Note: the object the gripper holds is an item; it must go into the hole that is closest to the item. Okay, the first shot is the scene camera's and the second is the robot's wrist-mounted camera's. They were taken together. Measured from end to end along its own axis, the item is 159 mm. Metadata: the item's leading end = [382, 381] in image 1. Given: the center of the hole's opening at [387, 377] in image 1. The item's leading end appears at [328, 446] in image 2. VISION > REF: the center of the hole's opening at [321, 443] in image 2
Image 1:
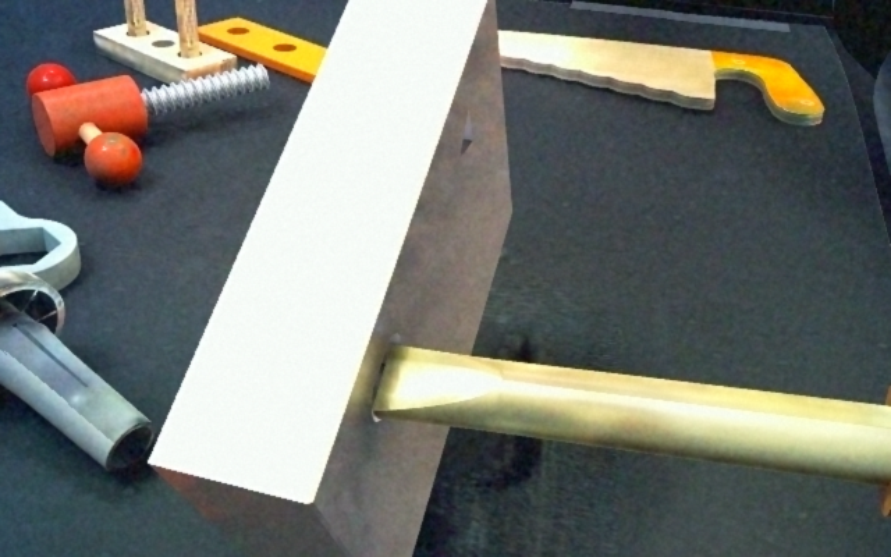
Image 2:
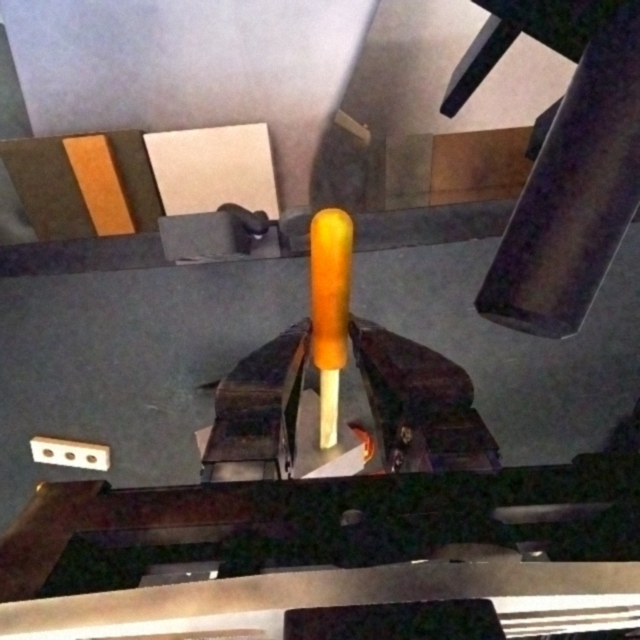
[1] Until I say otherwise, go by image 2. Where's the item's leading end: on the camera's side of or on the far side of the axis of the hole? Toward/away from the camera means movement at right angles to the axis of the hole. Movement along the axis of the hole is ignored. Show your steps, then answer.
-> Image 2: leading end at [328, 446], hole at [321, 443]
Image 1: leading end at [382, 381], hole at [387, 377]
Let g be the gap along the axis, d the offset away from image 2's camera, and s the offset to the right in image 2
s ≈ 5.3 mm
In image 2 it looks -1.6 mm out along the axis: 0.69 g + 0.72 d - 0.01 s = -1.6
In image 1 it looks -0.6 mm out along the axis: 0.97 g + 0.15 d - 0.21 s = -0.6
Solving: g = 1.0 mm, d = -3.1 mm
Final answer: Camera's side
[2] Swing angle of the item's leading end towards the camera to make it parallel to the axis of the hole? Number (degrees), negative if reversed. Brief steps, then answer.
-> If it were straight, the item would be seen about 43° from end-on
It's seen about 37° from end-on
Its back end leans 43 - 37 = 6° towards the camera, so its leading end points away from the camera
Final answer: 6
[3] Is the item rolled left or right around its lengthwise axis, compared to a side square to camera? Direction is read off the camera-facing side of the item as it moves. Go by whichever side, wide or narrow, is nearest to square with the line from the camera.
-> Right
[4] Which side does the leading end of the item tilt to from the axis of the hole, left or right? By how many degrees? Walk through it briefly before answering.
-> Leading end at [328, 446]
50 mm back along its center line: [329, 393]
If it were straight, that would be at [328, 388]
The difference has a component of 1.1 px right
At about 1.55 px/mm, that's 1.1 / 1.55 = 0.7 mm
Its back end leans asin(0.7 / 50) = 1° that way, so its leading end points left
Final answer: Left, 1°
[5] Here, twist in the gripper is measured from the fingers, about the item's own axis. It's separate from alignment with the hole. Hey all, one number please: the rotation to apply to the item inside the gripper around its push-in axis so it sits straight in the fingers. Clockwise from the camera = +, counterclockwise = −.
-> 28°
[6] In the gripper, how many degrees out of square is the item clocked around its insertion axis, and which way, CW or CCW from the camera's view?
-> 28° CCW
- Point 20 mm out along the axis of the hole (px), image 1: [501, 402]
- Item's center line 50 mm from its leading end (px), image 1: [697, 421]
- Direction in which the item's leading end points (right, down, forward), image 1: [-0.95, -0.09, 0.29]
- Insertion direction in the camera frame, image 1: [-0.96, -0.19, 0.22]
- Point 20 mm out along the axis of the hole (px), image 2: [320, 422]
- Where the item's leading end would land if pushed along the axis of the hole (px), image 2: [328, 447]
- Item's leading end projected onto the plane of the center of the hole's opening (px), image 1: [376, 379]
